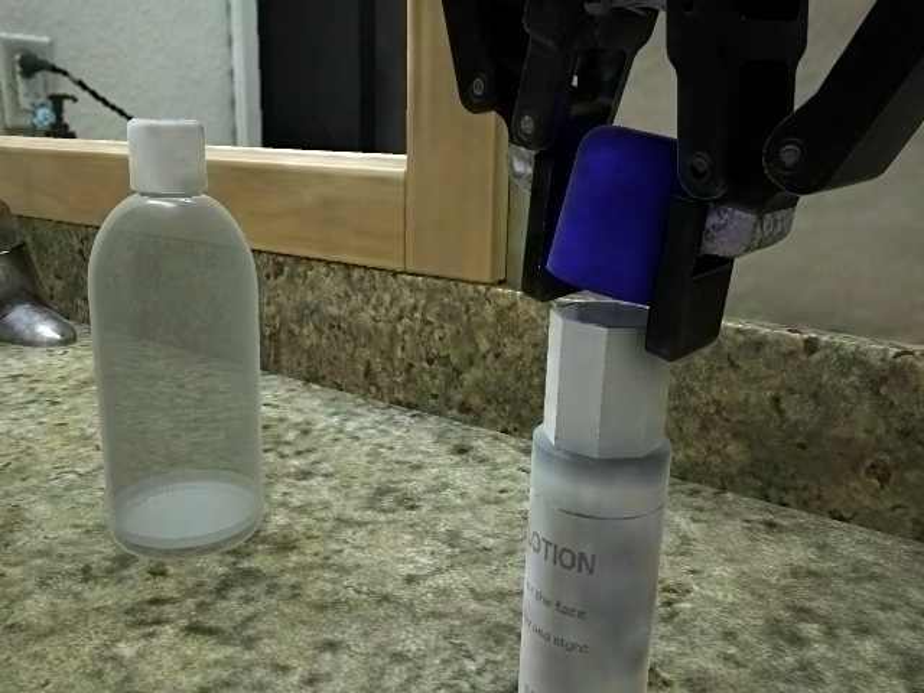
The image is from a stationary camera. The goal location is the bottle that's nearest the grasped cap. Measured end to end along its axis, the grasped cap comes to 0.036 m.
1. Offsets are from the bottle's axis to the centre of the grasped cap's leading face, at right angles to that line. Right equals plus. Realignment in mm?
-0.8 mm

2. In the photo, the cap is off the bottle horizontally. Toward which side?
The right side

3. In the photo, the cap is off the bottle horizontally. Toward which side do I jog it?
The left side

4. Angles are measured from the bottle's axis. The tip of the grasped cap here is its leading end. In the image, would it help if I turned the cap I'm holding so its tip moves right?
Yes

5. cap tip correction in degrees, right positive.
11
